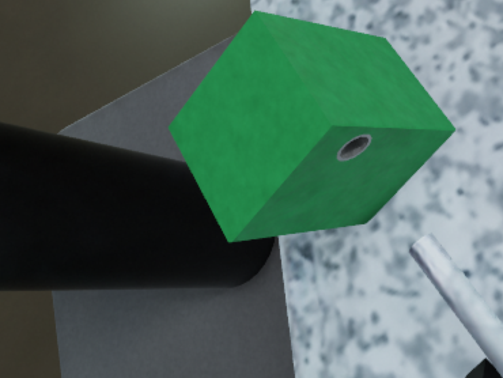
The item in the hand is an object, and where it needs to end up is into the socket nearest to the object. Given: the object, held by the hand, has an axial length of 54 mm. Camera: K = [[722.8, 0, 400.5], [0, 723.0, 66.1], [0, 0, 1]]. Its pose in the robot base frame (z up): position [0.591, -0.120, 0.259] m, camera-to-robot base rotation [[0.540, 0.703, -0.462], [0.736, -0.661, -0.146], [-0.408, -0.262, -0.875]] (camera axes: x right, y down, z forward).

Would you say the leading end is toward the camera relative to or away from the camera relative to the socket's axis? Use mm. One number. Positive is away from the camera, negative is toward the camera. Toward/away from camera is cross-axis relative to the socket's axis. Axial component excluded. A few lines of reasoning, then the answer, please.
Leading end at (420, 243), socket at (354, 147)
Gap along the axis ≈ 30.8 mm
Pushed straight in, it lands at (359, 152)
Its miss has a component of 6.7 px away from the camera
Scale that way ≈ 1.5 px/mm
Offset = 6.7 / 1.5 = 4.5 mm
So: +4.5
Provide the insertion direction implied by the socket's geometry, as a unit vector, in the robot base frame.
[-1.00, 0.00, 0.00]
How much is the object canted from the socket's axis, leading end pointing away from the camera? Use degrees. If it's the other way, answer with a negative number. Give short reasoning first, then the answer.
If it were straight, the object would be seen about 74° from end-on
It's seen about 76° from end-on
Its tail end leans 76 - 74 = 2° away from the camera, so its leading end points toward the camera
So: -2
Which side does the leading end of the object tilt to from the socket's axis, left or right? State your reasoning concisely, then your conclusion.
Leading end at (420, 243)
30 mm back along its center line: (496, 341)
If it were straight, that would be at (490, 345)
The difference has a component of 7.1 px right
At about 4.21 px/mm, that's 7.1 / 4.21 = 1.7 mm
Its tail end leans asin(1.7 / 30) = 3° that way, so its leading end points left
So: left
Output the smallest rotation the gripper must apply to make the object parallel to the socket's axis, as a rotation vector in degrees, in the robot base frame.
[0, -2, -3]
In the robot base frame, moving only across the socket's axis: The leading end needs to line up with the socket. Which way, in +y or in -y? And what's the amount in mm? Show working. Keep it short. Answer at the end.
Move right ≈ -0.4 mm, along [0.00, 0.96, -0.29]
Move away from the camera ≈ -4.5 mm, along [0.00, -0.29, -0.96]
y: -0.4 × 0.96 + -4.5 × -0.29 = 0.9 mm
So: +y, 0.9 mm
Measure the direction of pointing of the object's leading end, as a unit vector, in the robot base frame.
[-1.00, -0.05, 0.04]
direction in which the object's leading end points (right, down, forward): [-0.59, -0.68, 0.43]
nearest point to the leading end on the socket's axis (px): (416, 240)
